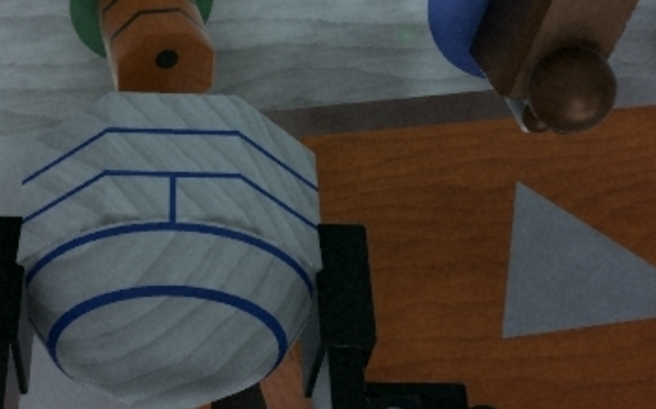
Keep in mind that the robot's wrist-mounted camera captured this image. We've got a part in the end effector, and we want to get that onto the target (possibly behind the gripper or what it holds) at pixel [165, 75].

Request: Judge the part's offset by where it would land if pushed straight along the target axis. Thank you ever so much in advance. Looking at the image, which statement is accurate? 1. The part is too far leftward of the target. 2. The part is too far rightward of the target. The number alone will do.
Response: 1
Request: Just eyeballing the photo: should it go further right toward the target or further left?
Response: It should go further right.
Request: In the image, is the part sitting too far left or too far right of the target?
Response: Left
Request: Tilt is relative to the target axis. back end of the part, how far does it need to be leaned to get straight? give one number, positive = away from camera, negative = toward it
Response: -9.7°
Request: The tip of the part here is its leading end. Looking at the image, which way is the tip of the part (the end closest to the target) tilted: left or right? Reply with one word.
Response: right
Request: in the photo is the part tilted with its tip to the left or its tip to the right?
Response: right
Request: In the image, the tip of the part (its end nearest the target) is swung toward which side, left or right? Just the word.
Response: right
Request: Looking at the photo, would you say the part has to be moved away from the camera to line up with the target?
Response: No
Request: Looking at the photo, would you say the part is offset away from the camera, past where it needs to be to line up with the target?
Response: Yes
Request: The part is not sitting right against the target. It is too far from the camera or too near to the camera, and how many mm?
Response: Too far from the camera, by 1.2 mm.
